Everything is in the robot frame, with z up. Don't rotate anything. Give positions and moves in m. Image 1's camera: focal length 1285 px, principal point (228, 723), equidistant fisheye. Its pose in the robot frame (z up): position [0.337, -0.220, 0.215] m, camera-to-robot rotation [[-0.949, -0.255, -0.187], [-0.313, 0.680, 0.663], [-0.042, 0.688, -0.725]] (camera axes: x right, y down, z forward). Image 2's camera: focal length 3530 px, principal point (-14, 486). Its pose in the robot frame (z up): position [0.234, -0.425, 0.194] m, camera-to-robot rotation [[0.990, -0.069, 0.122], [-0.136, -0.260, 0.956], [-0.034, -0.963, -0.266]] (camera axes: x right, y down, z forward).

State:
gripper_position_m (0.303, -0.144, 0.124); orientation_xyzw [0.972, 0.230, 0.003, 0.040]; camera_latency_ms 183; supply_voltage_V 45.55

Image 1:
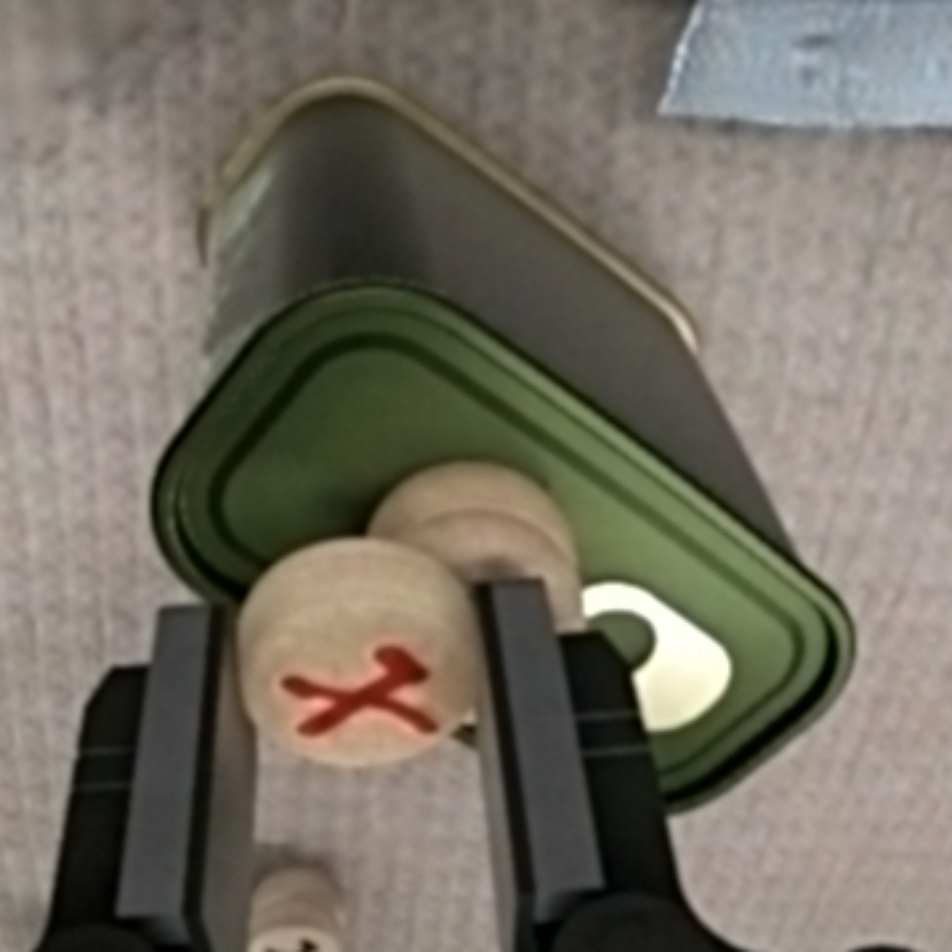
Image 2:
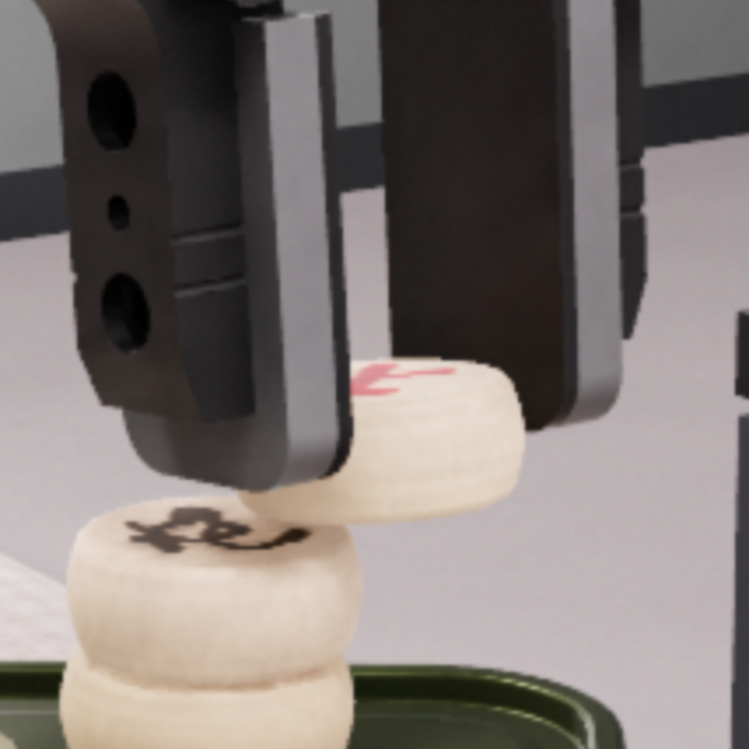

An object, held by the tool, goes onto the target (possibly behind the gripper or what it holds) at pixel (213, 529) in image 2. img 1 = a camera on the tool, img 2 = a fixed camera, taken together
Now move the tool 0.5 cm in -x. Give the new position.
(0.298, -0.144, 0.124)
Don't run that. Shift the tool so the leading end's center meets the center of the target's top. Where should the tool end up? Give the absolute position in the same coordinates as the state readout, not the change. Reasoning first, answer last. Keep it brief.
Now at (0.303, -0.144, 0.124)
Move by (-0.014, 0.000, -0.002)
x: 0.303 - 0.014 = 0.289
y: -0.144 + 0.000 = -0.144
z: 0.124 - 0.002 = 0.122
So: (0.289, -0.144, 0.122)
